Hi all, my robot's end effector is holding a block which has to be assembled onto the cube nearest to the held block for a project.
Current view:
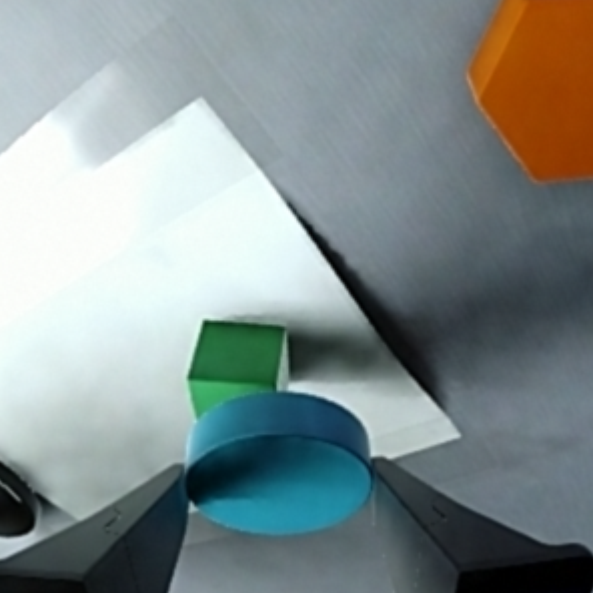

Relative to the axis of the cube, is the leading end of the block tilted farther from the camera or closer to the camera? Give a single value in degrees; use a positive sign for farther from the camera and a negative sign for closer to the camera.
2

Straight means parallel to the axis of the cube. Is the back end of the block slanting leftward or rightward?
It slants rightward.

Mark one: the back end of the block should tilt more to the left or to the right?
left

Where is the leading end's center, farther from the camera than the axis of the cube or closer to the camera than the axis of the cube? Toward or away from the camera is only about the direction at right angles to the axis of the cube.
closer
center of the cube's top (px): [234, 411]
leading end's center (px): [278, 448]
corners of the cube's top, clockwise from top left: [184, 379], [277, 385], [281, 440], [197, 434]
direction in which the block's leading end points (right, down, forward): [0.02, -0.66, 0.75]
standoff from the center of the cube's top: 13.4 mm
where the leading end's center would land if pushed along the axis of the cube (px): [283, 411]
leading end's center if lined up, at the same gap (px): [227, 447]
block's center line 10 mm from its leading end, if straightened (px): [274, 477]
